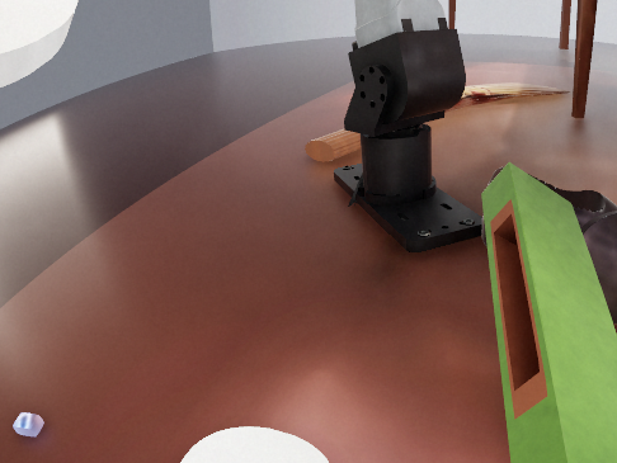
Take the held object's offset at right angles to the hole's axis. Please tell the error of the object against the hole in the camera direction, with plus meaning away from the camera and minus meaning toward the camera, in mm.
-13.0 mm

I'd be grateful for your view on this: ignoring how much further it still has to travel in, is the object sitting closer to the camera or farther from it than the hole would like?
closer

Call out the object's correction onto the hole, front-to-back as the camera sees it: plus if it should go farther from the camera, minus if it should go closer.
+13.0 mm

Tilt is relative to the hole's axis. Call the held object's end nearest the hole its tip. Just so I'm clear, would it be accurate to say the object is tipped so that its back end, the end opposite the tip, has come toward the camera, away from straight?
Yes

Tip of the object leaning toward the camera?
No

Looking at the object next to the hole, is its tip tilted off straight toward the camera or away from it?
Its tip is tilted off away from the camera.
